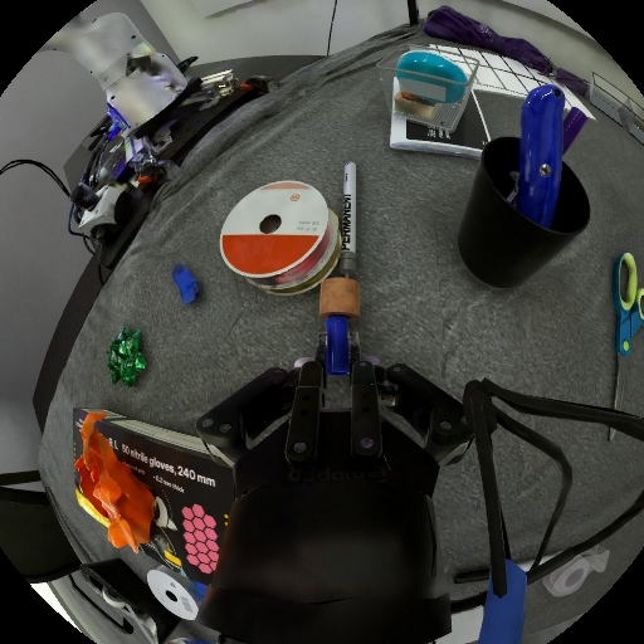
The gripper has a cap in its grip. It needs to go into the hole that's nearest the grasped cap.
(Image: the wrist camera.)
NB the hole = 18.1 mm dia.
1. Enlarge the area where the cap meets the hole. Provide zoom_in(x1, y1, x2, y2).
zoom_in(270, 280, 400, 410)
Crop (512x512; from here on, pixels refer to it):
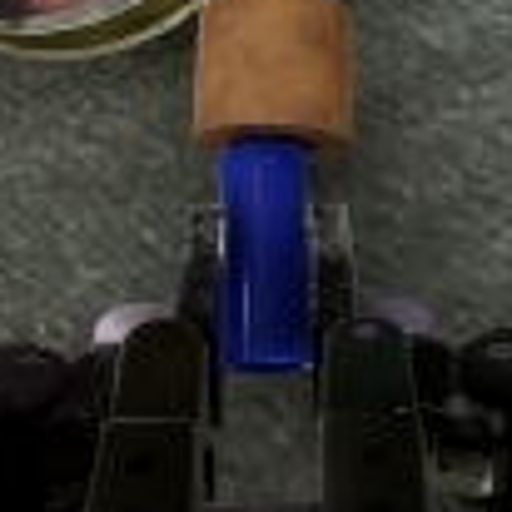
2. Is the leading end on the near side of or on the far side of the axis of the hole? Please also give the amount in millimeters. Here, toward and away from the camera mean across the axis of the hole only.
Unclear from this view: probably between 1.0 mm to the near side and 15.0 mm to the far side. A closer look or another angle would help.
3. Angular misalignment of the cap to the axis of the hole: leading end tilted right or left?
left
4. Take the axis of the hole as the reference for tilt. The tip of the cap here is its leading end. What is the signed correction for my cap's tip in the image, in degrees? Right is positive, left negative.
4°
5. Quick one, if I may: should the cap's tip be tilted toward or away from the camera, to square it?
Toward
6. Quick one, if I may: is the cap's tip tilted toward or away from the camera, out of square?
Away
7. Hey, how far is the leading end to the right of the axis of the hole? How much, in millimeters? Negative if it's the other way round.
-2.0
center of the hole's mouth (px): [272, 145]
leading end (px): [261, 155]
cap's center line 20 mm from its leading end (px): [265, 258]
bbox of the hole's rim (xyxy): [224, 132, 321, 157]
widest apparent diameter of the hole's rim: 96 px
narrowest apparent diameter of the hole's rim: 25 px
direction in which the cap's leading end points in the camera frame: [-0.02, -0.94, 0.33]
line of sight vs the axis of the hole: 75°
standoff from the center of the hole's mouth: 1.5 mm
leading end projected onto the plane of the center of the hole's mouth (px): [262, 148]
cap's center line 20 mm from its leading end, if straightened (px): [258, 260]
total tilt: 6°
